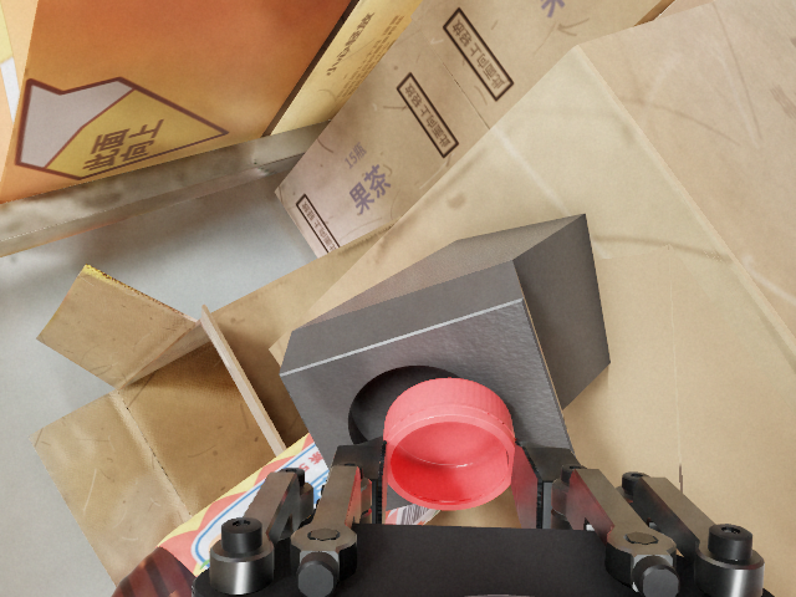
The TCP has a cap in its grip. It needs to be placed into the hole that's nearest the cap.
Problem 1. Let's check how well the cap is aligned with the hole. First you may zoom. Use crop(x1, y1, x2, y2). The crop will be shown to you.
crop(280, 257, 620, 597)
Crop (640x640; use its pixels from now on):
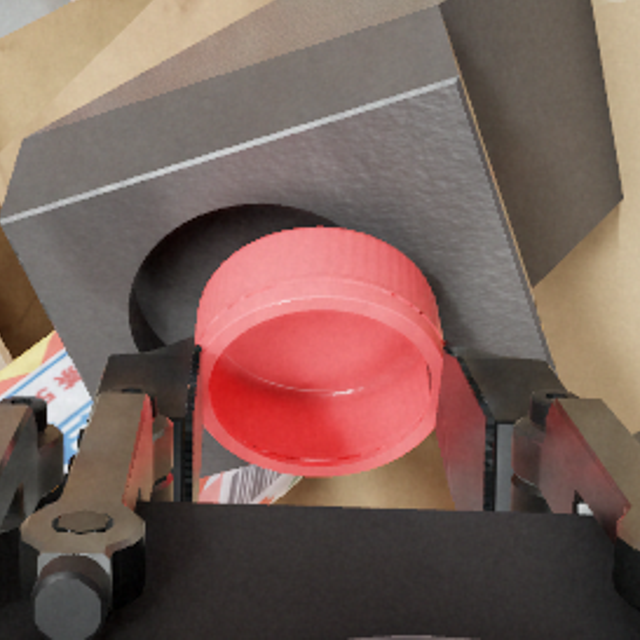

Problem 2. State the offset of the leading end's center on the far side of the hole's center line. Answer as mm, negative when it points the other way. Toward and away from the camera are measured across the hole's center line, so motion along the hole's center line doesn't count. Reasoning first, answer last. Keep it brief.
Leading end at (316, 311), hole at (259, 315)
Gap along the axis ≈ 3.7 mm
Pushed straight in, it lands at (315, 298)
Its miss has a component of 15.5 px toward the camera
Scale that way ≈ 4.87 px/mm
Offset = 15.5 / 4.87 = 3.2 mm
So: -3.2

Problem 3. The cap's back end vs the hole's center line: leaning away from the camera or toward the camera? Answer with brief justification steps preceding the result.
If it were straight, the cap would be seen about 37° from end-on
It's seen about 44° from end-on
Its back end leans 44 - 37 = 7° away from the camera, so its leading end points toward the camera
So: away

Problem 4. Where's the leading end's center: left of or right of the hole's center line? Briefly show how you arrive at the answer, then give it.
Leading end at (316, 311), hole at (259, 315)
Gap along the axis ≈ 3.7 mm
Pushed straight in, it lands at (315, 298)
Its miss has a component of 56.8 px right
Scale that way ≈ 5.97 px/mm
Offset = 56.8 / 5.97 = 9.5 mm
So: right
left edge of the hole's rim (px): (128, 319)
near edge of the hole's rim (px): (254, 203)
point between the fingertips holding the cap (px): (314, 355)
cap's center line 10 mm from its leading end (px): (318, 355)
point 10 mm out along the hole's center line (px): (259, 352)
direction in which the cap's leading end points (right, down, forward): [0.02, -0.56, 0.83]
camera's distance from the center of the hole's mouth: 23.7 cm
